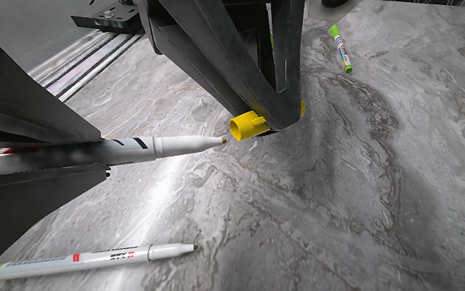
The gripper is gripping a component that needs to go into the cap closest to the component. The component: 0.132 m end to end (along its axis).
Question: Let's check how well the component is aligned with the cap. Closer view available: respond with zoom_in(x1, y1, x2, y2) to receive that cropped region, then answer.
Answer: zoom_in(170, 110, 270, 210)
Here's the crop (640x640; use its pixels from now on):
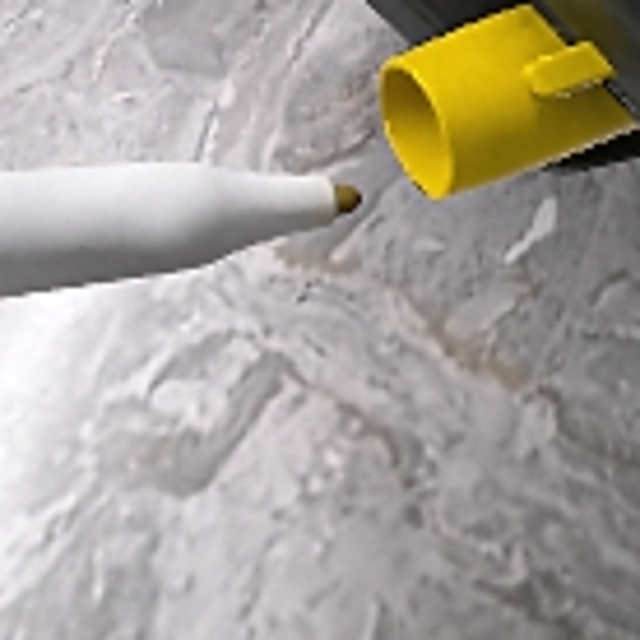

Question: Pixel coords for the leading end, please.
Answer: (361, 197)

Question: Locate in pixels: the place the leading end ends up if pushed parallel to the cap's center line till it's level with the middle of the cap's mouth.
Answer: (402, 181)

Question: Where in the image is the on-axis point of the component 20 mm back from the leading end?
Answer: (96, 225)

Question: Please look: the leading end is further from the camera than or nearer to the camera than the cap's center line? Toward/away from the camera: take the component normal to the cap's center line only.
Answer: Further

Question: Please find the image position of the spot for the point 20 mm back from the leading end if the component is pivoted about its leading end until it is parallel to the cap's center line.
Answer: (112, 297)

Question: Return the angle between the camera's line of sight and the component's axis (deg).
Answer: 68°

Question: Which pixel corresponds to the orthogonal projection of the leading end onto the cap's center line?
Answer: (369, 148)

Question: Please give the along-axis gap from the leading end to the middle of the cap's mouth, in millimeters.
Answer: 3.7 mm

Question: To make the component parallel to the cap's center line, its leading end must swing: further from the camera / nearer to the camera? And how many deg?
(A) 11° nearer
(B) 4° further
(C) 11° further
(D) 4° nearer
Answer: D

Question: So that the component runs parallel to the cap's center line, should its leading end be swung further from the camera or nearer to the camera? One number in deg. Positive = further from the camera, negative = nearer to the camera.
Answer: -4

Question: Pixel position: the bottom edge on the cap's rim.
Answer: (437, 192)

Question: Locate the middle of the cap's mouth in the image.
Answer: (413, 131)

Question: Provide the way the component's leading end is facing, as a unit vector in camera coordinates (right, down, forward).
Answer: [0.91, -0.11, 0.41]
